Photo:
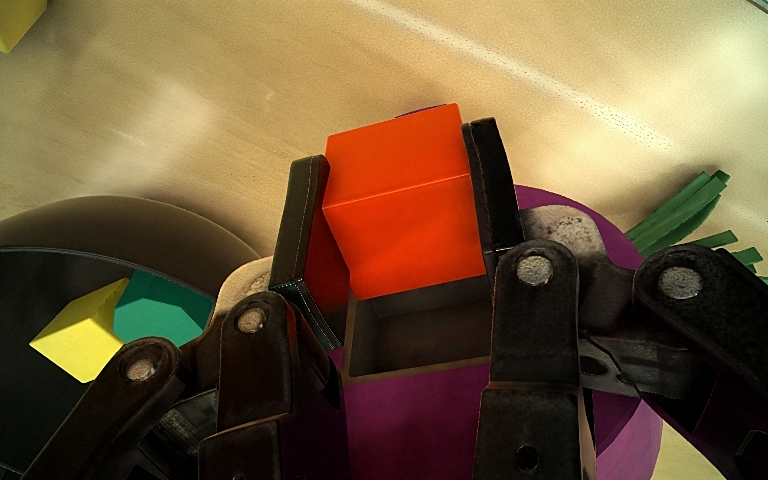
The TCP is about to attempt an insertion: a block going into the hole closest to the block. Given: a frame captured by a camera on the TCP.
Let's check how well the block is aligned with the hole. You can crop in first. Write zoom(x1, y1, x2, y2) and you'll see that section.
zoom(260, 130, 590, 460)
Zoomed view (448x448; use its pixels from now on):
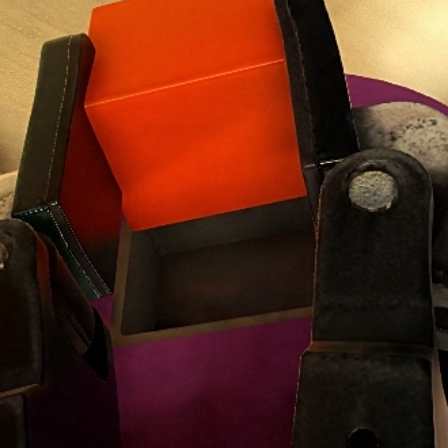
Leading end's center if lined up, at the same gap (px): (202, 203)

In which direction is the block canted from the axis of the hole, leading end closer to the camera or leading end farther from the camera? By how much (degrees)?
0 degrees

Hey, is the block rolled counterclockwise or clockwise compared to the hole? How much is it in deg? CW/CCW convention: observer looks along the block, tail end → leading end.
Counterclockwise, 3 degrees

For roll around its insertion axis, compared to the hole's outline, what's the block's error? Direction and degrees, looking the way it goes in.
Counterclockwise 3°
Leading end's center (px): (219, 156)
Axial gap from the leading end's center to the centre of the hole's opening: 10.8 mm
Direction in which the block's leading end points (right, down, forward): [0.28, 0.75, 0.60]
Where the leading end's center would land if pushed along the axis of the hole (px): (233, 198)
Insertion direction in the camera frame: [0.30, 0.75, 0.60]

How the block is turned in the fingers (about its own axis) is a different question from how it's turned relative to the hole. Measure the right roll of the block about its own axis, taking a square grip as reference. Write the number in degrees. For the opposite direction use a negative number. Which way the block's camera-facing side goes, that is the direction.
3
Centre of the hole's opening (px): (218, 245)

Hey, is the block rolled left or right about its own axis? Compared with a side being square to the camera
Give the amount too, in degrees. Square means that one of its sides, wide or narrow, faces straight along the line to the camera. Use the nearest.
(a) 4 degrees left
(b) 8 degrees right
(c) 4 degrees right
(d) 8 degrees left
d
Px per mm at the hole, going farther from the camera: 4.0

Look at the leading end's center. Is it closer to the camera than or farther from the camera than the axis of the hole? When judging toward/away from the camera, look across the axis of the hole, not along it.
Farther

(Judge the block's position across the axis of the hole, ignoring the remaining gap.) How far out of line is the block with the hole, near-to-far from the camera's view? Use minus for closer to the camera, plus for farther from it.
+10.6 mm
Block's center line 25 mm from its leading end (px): (182, 41)
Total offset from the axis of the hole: 12.0 mm
